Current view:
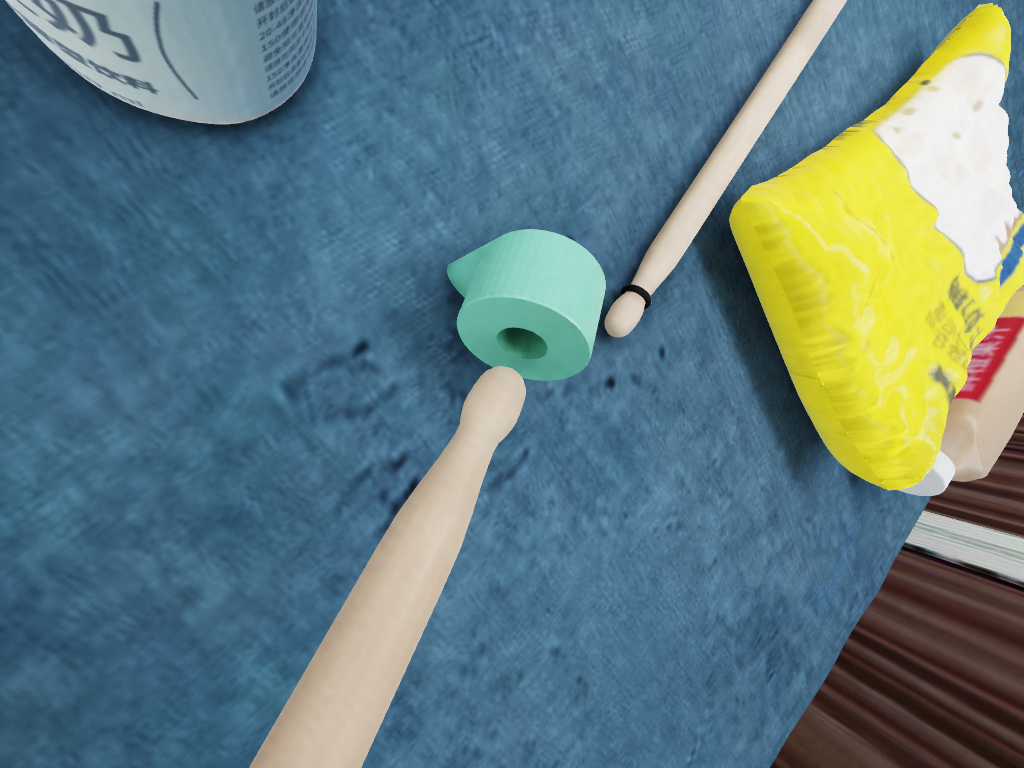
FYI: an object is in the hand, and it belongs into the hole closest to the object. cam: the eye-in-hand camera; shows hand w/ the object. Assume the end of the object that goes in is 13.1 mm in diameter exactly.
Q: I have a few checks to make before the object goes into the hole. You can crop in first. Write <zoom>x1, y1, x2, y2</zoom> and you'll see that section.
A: <zoom>310, 260, 640, 590</zoom>
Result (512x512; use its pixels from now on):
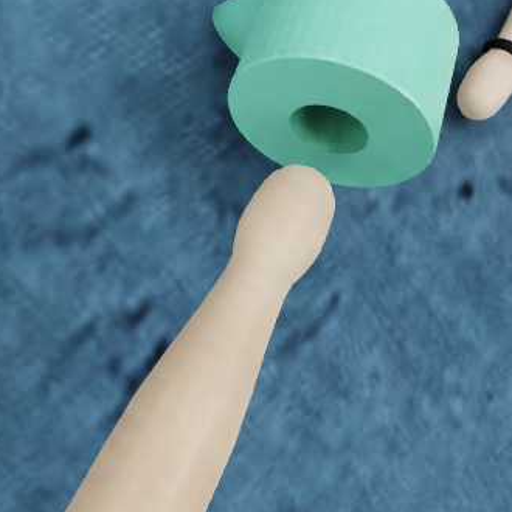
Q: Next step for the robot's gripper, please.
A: Swing the object's rear end 7.7° to the right and 8.0° away from the viewer, pivoting on its leading end. Shift the object 1 mm to the right and 2 mm away from the viewer. Then guide it straight in.
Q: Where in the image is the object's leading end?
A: (310, 175)
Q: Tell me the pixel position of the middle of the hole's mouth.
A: (328, 130)
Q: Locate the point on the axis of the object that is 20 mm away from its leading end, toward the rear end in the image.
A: (260, 273)
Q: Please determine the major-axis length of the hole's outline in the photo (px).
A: 81
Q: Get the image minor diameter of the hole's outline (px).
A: 45
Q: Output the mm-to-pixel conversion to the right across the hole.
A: 5.8
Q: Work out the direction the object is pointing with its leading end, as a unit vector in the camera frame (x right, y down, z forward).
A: [0.37, -0.73, 0.58]
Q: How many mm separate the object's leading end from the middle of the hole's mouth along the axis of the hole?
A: 11 mm
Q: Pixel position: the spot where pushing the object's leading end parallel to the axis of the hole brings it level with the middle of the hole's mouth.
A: (327, 124)
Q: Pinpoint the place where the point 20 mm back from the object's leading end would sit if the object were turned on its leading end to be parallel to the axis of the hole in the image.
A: (275, 287)
